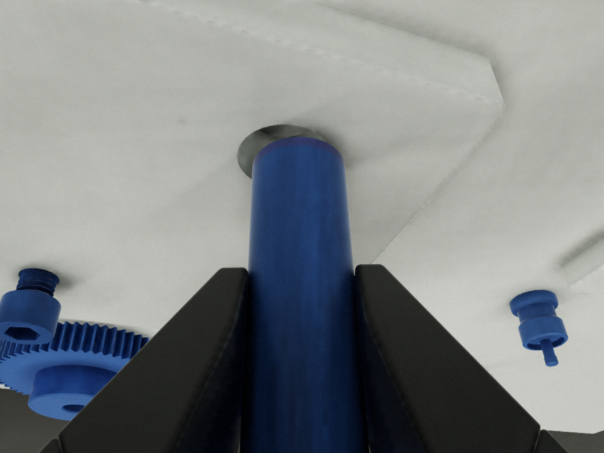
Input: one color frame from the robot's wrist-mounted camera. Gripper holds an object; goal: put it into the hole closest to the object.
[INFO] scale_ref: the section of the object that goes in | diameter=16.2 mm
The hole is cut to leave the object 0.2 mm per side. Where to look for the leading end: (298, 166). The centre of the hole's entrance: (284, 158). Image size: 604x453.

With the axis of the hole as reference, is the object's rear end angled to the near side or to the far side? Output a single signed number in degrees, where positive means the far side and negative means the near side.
0

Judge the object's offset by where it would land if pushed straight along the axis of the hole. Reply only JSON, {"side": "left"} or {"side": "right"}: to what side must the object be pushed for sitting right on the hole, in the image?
{"side": "left"}

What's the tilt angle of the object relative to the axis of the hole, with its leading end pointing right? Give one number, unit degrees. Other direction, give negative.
0

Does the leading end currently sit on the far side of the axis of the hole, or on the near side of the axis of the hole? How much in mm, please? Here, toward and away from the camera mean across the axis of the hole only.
Near side, 1.7 mm

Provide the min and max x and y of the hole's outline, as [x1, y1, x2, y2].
[237, 125, 330, 187]

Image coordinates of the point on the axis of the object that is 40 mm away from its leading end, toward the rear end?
(304, 394)

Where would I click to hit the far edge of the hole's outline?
(285, 187)

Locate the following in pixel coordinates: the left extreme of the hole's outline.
(237, 159)

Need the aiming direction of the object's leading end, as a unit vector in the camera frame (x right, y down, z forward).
[-0.02, -0.82, 0.57]

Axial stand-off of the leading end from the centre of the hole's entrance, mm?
3.5 mm

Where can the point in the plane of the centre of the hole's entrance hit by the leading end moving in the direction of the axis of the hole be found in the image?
(298, 152)
